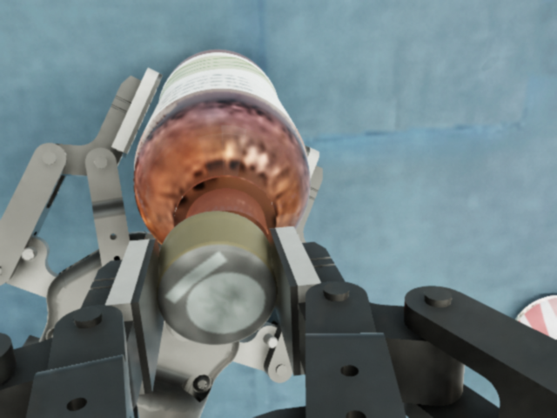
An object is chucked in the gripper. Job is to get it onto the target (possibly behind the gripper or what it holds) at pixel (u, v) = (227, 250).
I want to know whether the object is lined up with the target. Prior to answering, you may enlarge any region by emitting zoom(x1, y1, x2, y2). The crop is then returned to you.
zoom(100, 170, 290, 360)
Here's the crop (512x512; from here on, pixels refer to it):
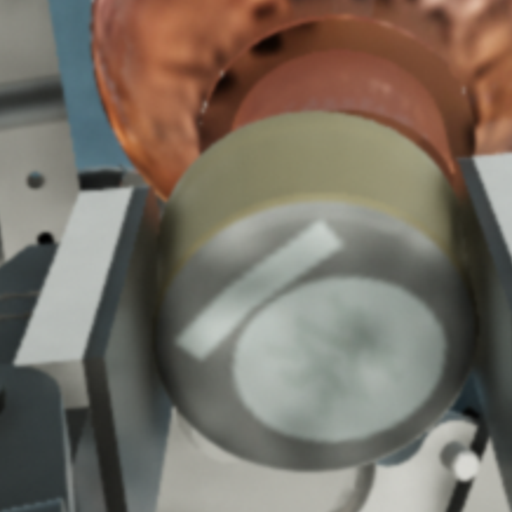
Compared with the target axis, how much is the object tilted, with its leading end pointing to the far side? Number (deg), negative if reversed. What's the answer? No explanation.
1
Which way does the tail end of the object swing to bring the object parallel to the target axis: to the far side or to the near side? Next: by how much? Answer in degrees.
1° to the far side
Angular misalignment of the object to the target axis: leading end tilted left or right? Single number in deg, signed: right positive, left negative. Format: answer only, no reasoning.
-1
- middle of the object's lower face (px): (313, 249)
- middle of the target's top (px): (342, 218)
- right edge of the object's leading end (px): (465, 243)
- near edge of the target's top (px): (340, 108)
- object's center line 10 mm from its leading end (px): (315, 301)
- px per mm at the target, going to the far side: 8.4
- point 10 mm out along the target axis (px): (344, 267)
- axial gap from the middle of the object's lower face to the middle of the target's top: 0.59 cm
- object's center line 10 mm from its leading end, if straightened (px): (313, 302)
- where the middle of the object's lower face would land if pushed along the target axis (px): (313, 221)
